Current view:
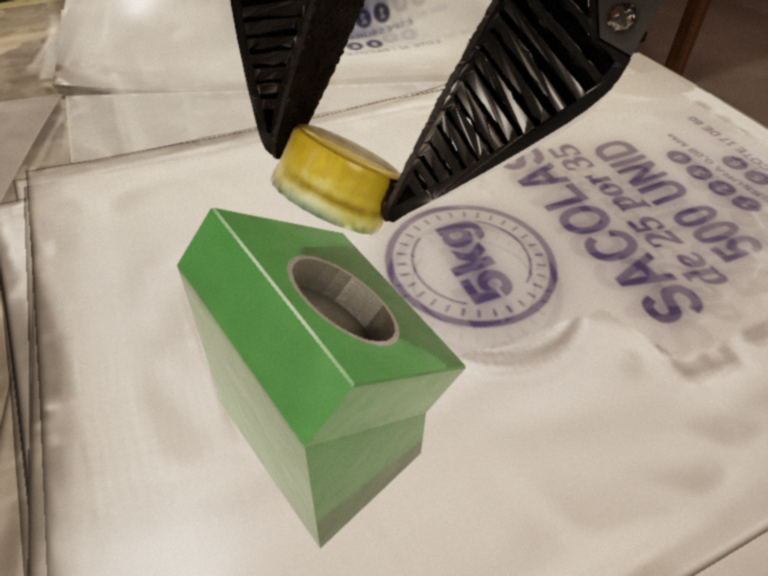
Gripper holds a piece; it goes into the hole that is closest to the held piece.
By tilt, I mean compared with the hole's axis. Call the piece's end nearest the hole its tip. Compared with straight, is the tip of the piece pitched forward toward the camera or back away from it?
The tip is pitched forward toward the camera.
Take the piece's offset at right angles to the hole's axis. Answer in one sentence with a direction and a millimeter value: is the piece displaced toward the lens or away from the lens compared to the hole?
It is displaced 5.7 mm away from the lens.
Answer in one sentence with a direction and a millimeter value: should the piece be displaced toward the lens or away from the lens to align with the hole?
It should be displaced 5.7 mm toward the lens.
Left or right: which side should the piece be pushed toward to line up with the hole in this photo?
right
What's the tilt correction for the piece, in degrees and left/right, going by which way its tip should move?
8.5° left
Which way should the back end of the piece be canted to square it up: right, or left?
It should be canted right.
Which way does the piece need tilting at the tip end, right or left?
Left
